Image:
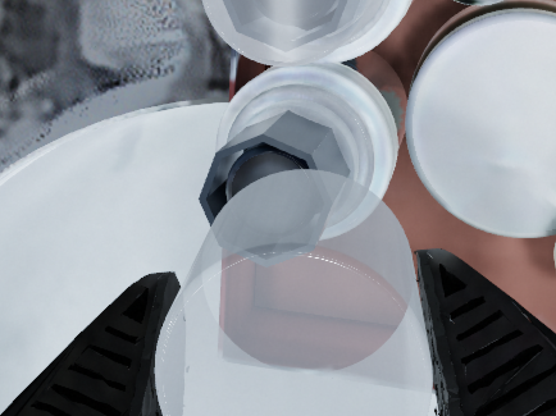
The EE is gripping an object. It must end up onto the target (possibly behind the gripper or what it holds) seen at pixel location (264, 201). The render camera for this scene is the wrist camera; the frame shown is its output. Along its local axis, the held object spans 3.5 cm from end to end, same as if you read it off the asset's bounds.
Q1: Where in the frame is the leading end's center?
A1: [306, 272]
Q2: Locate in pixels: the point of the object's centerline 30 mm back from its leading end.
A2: [294, 361]
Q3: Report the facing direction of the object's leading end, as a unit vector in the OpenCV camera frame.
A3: [0.09, -0.13, 0.99]
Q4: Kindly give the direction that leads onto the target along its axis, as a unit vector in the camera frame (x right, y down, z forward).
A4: [0.22, -0.14, 0.97]
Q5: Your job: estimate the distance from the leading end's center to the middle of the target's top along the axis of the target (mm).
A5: 37 mm
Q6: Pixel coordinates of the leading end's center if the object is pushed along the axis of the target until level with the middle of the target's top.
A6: [342, 202]
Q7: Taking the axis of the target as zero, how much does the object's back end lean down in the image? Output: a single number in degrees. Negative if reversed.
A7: -1
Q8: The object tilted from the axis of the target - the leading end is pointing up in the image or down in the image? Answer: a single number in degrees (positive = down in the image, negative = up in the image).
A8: 1
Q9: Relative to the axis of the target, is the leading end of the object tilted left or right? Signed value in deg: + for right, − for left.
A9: -8
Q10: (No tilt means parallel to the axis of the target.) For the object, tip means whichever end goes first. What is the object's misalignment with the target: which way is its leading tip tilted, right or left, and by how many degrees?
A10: Left, 8 degrees
